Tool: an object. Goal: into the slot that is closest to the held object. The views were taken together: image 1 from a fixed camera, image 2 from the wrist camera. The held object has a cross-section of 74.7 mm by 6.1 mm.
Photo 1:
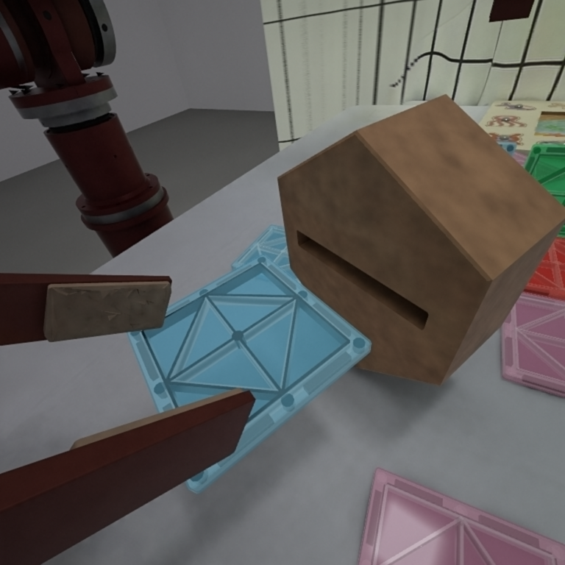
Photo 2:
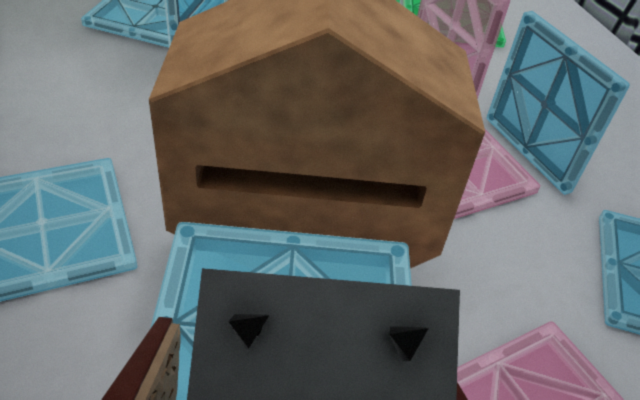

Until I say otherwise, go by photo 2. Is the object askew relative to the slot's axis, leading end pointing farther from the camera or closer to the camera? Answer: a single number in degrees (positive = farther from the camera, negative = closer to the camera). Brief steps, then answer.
Leading end at (293, 236)
10 mm back along its center line: (291, 261)
If it were straight, that would be at (291, 260)
The difference has a component of 0.5 px farther from the camera
At about 2.01 px/mm, that's 0.5 / 2.01 = 0.2 mm
Its rear end leans asin(0.2 / 10) = 1° that way, so its leading end points closer to the camera
Final answer: -1

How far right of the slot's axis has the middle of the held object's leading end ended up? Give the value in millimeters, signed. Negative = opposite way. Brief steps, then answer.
Leading end at (293, 236), slot at (310, 187)
Gap along the axis ≈ 21.1 mm
Pushed straight in, it lands at (297, 191)
Its miss has a component of 12.6 px left
Scale that way ≈ 2.86 px/mm
Offset = 12.6 / 2.86 = 4.4 mm
Final answer: -4.4

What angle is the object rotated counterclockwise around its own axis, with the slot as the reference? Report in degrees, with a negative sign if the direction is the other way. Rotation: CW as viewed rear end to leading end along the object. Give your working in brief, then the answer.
Across its leading end, its midline runs from (180, 226) to (404, 247)
Matched to the slot, that would run from (180, 227) to (404, 246)
So it's rolled about 1° clockwise
Final answer: -1

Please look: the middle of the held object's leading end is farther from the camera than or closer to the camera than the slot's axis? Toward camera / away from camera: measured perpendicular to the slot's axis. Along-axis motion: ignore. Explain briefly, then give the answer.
Photo 2: leading end at (293, 236), slot at (310, 187)
Photo 1: leading end at (308, 293), slot at (349, 272)
Let g be the gap along the axis, d the offset away from photo 2's camera, and s the offset to the right in photo 2
s ≈ -4.4 mm
In photo 2 it looks 16.6 mm out along the axis: 0.69 g + 0.72 d + 0.01 s = 16.6
In photo 1 it looks -1.7 mm across the axis (down is positive): 0.62 d + 0.78 s = -1.7
Solving: g = 21.2 mm, d = 2.8 mm
Final answer: farther
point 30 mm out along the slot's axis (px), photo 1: (298, 304)
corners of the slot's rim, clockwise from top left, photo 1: (296, 229), (429, 313), (423, 331), (298, 245)
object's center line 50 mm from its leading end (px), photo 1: (212, 357)
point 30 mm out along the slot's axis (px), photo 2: (306, 253)
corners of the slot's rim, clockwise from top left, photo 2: (195, 164), (427, 186), (420, 208), (196, 187)
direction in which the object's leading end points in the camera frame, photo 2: [0.03, -0.72, 0.69]
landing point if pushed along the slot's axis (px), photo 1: (342, 272)

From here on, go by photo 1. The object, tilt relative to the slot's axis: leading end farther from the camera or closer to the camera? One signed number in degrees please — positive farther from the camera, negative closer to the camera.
-1
